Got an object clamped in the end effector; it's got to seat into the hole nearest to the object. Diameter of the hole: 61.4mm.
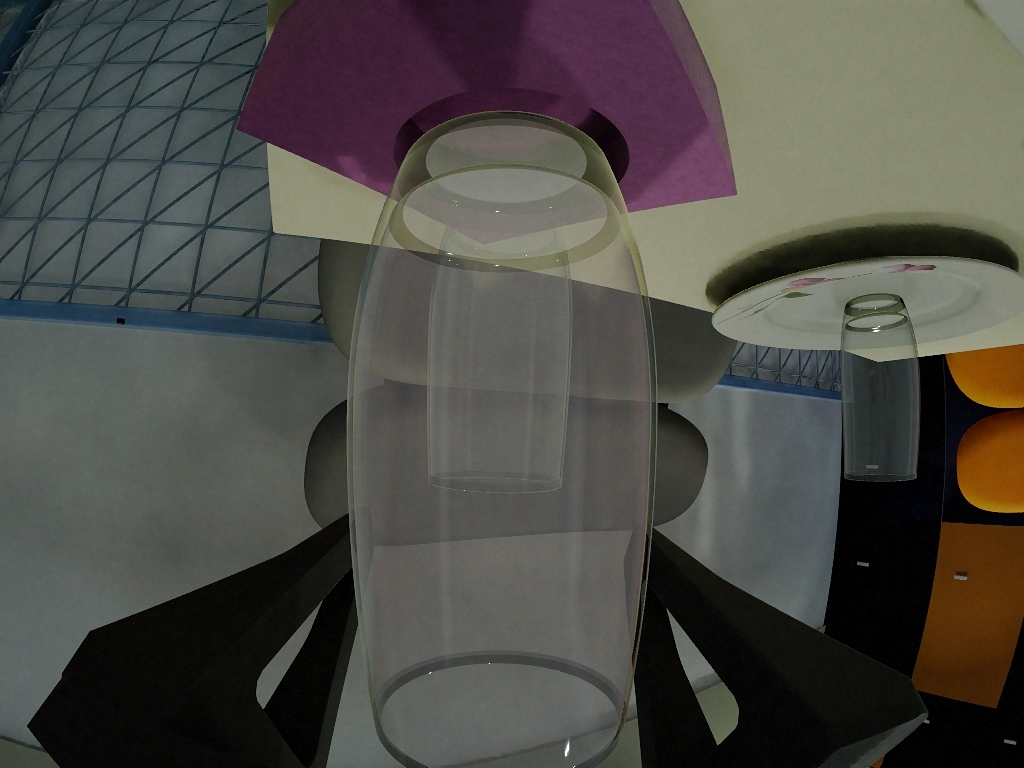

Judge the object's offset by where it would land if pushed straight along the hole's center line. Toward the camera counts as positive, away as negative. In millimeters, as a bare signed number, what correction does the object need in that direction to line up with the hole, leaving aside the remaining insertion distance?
-4
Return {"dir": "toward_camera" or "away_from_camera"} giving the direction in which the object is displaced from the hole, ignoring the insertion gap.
{"dir": "toward_camera"}
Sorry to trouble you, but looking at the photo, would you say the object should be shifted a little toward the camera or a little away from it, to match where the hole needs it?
away
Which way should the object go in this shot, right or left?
It should go right.
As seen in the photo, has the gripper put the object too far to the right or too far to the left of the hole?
It has put it too far to the left.
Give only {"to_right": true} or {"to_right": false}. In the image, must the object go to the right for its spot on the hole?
{"to_right": true}
